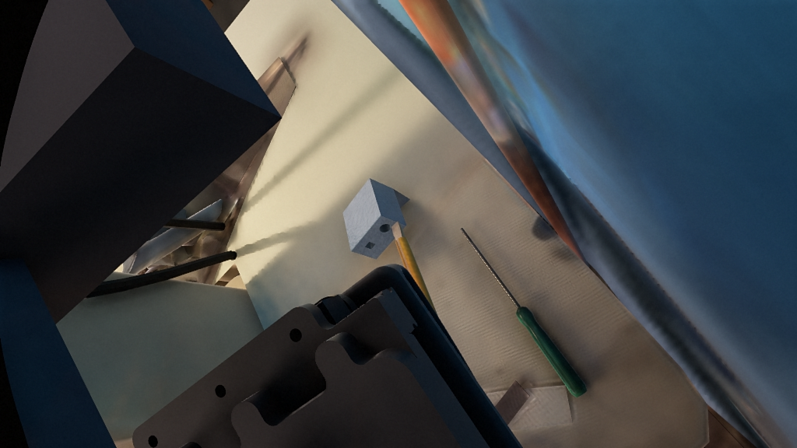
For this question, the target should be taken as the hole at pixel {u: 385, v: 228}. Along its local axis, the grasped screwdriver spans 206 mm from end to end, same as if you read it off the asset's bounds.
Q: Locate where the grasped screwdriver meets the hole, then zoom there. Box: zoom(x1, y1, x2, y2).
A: zoom(340, 170, 440, 270)
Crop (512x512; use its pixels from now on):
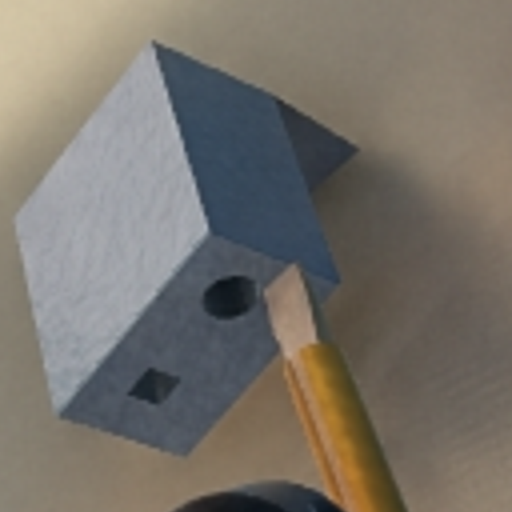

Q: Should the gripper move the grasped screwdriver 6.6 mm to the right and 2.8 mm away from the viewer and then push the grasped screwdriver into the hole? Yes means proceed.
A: No. That move goes the wrong way. Swing the grasped screwdriver's back end 4° to the left, pivoting on its leading end. Shift the grasped screwdriver 6.6 mm to the left and 2.8 mm away from the viewer. Then slide it straight in.

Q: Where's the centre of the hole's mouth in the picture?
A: (231, 297)

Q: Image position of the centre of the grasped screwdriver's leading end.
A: (281, 277)

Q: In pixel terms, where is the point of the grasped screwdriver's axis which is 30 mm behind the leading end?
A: (357, 451)

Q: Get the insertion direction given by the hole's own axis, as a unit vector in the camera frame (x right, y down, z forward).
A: [-0.23, -0.67, 0.70]

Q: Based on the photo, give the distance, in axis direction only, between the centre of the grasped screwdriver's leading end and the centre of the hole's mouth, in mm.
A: 2.1 mm

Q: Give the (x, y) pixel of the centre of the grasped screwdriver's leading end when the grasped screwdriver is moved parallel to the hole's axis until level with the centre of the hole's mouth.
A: (277, 265)
